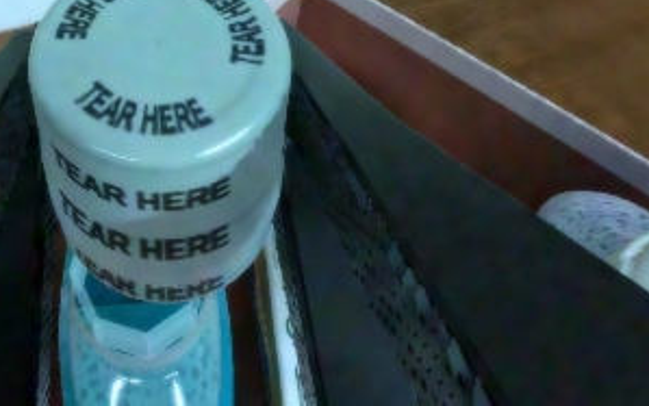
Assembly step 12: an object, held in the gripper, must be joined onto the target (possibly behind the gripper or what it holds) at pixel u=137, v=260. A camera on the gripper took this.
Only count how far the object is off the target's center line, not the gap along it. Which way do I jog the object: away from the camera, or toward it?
away

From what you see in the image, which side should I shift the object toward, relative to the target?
The left

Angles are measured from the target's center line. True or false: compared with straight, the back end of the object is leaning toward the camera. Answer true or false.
false

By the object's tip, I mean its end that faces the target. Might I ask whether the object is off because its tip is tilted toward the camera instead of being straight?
Yes

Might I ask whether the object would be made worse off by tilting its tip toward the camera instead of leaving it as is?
Yes
